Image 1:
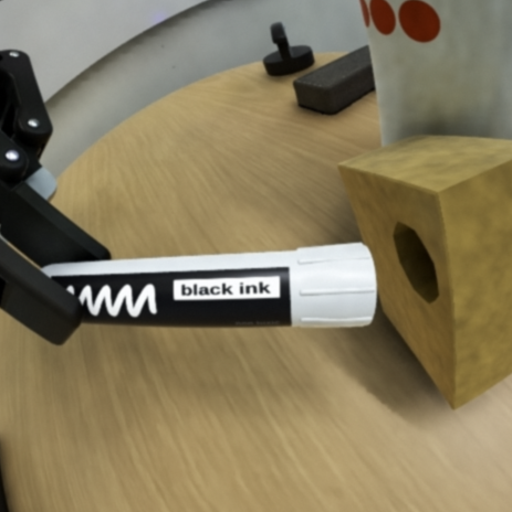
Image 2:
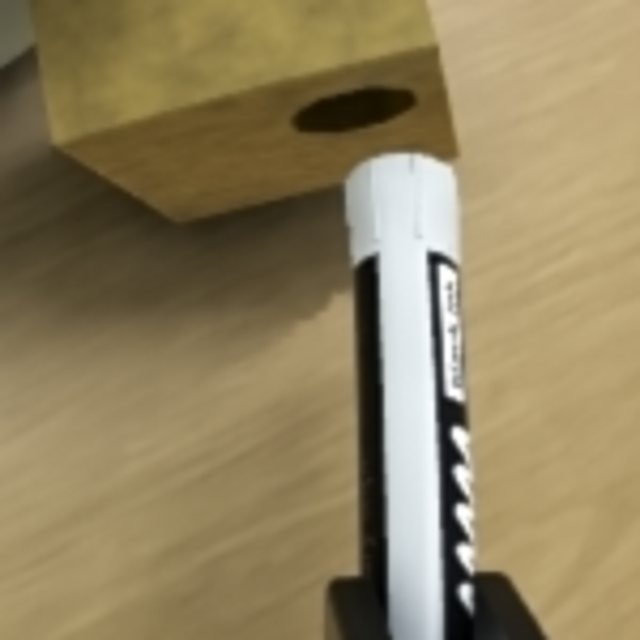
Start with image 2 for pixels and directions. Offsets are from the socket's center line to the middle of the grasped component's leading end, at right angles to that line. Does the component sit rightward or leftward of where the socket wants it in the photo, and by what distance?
Rightward, 5 mm

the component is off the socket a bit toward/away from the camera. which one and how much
toward, 4 mm

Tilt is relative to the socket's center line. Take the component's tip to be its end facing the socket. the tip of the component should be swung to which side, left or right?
left

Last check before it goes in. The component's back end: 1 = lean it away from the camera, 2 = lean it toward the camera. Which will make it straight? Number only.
1
